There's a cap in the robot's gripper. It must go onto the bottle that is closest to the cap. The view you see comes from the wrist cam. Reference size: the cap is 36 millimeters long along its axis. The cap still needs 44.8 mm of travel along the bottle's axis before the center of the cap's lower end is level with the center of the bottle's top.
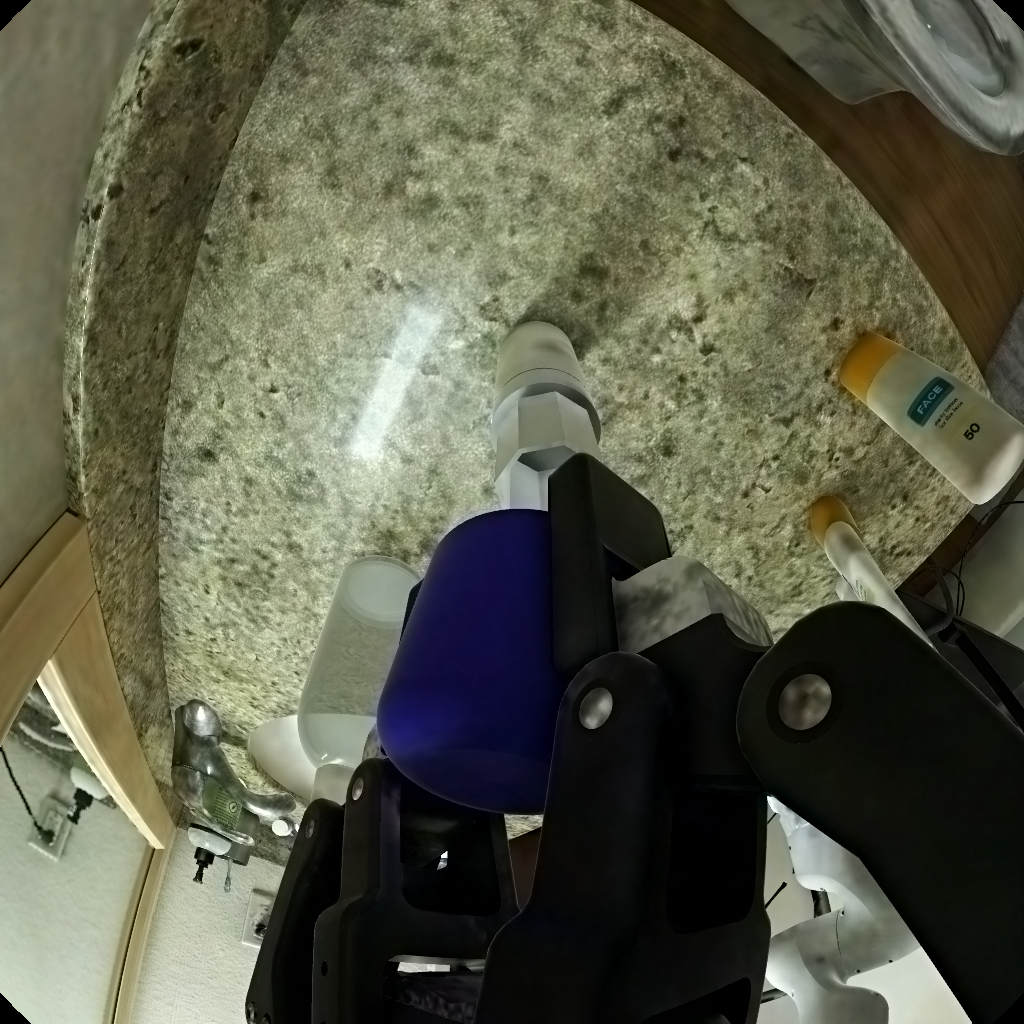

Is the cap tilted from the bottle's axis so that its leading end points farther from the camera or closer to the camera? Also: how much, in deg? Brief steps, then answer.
If it were straight, the cap would be seen about 46° from end-on
It's seen about 46° from end-on
Its back end leans 46 - 46 = 0°
=> 0 degrees

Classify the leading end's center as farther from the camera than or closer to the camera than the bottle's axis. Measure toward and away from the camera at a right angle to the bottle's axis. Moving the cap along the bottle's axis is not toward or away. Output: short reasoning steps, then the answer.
Leading end at [529, 592], bottle at [552, 491]
Gap along the axis ≈ 44.8 mm
Pushed straight on, it lands at [525, 462]
Its miss has a component of 30.7 px closer to the camera
Scale that way ≈ 3.32 px/mm
Offset = 30.7 / 3.32 = 9.2 mm
=> closer

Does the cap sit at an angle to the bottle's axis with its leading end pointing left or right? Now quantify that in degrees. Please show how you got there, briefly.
Leading end at [529, 592]
30 mm back along its center line: [503, 745]
If it were straight, that would be at [532, 747]
The difference has a component of 29.1 px left
At about 7.37 px/mm, that's 29.1 / 7.37 = 3.9 mm
Its back end leans asin(3.9 / 30) = 7° that way, so its leading end points right
=> right, 7 degrees
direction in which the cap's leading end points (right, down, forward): [0.14, -0.58, 0.80]
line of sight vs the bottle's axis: 34 degrees
